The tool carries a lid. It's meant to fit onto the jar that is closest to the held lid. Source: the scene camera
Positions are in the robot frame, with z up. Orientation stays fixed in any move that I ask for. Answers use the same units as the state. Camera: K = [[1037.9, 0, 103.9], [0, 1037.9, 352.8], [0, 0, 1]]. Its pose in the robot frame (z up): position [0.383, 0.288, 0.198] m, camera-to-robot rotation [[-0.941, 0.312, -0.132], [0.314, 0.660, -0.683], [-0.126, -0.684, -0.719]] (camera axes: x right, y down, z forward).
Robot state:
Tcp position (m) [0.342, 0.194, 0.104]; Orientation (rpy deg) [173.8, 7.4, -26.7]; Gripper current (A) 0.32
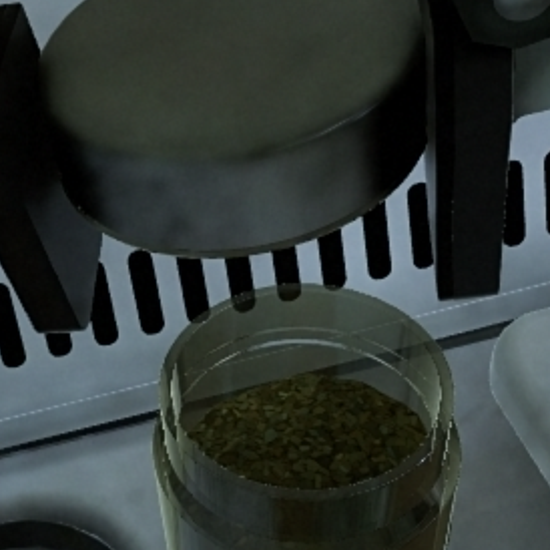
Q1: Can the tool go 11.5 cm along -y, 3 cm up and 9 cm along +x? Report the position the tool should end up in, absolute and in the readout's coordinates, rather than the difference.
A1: [0.432, 0.079, 0.134]

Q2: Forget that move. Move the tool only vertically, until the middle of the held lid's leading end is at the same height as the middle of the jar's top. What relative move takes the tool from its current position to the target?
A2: [0.000, 0.000, -0.034]
